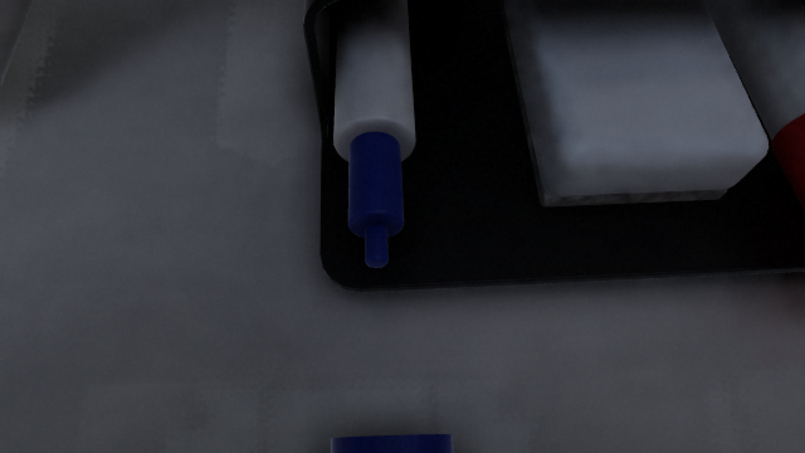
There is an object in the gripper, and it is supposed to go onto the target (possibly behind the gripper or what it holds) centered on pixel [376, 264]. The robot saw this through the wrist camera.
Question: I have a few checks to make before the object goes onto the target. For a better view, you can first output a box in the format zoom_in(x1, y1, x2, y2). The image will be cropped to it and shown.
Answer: zoom_in(250, 123, 580, 453)
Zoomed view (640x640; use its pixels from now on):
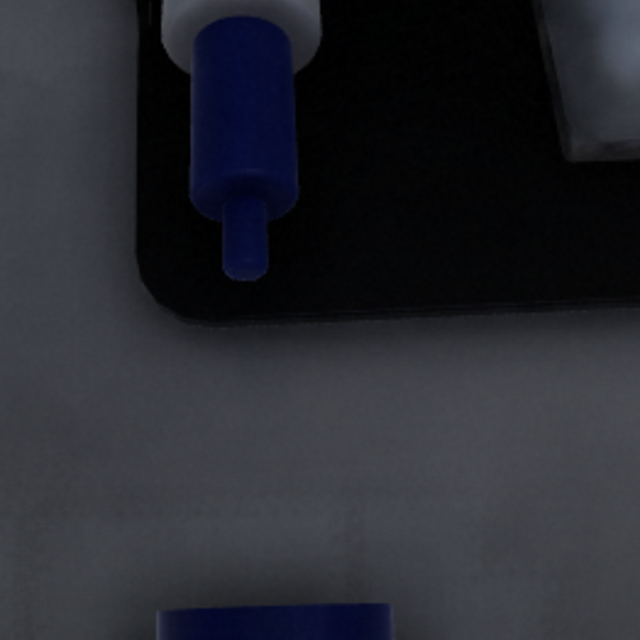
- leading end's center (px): [275, 608]
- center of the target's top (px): [245, 274]
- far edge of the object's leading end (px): [274, 610]
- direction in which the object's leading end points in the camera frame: [-0.03, -0.92, 0.38]
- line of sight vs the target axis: 65.6 degrees
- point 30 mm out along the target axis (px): [256, 603]
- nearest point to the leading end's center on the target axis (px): [256, 612]
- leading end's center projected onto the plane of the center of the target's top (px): [261, 263]
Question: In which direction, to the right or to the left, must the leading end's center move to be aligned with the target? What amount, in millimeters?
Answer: left, 1.5 mm
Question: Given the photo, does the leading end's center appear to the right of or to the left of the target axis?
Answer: right
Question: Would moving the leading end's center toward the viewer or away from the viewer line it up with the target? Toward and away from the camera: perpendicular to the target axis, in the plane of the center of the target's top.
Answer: away
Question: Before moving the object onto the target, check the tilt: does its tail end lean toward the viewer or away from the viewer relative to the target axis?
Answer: away
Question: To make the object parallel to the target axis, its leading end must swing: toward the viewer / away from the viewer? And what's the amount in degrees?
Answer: away, 6.0 degrees
